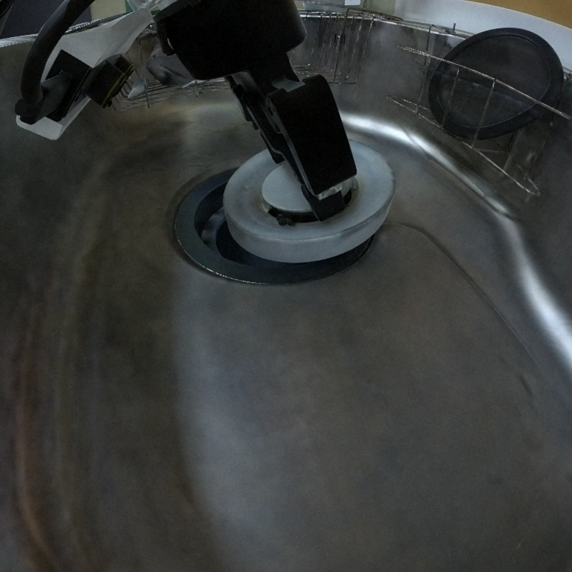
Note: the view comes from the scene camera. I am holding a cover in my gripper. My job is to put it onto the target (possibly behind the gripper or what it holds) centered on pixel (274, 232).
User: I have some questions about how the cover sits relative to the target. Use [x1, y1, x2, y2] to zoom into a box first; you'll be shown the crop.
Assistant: [120, 90, 430, 400]
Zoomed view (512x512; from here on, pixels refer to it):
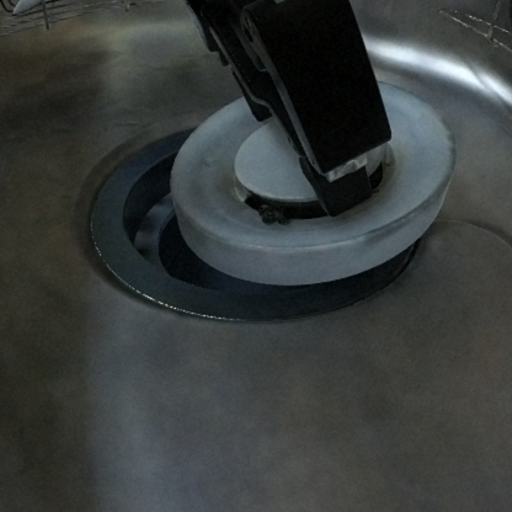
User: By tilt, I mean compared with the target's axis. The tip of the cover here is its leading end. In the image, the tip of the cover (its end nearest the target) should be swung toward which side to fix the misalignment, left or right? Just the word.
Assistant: left
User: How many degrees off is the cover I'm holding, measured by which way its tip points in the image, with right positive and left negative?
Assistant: 14.0°
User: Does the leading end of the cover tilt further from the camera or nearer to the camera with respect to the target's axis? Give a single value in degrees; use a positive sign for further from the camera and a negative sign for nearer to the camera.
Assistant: +6.8
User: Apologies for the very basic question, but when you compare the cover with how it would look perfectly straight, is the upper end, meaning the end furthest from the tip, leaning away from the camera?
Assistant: No
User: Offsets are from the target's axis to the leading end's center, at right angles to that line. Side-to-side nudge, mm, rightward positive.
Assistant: -27.0 mm
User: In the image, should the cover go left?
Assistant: Yes
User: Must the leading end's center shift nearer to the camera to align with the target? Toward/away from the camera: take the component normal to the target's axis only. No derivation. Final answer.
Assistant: no
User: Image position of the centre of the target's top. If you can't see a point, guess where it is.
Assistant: (255, 234)
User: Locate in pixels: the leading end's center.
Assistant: (307, 174)
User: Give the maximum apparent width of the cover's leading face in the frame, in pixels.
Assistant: 273
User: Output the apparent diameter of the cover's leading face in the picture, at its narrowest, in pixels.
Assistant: 177
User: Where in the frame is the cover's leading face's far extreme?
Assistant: (303, 104)
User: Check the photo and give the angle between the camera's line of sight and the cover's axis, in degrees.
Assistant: 51.5
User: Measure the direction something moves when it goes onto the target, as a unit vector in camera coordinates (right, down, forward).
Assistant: [-0.04, 0.64, 0.77]
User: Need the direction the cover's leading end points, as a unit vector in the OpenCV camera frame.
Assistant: [0.21, 0.54, 0.81]
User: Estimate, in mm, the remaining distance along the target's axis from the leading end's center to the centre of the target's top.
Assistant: 51.6 mm
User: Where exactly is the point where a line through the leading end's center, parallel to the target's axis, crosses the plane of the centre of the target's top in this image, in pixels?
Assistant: (300, 248)
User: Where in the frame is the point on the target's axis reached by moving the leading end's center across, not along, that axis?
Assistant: (257, 161)
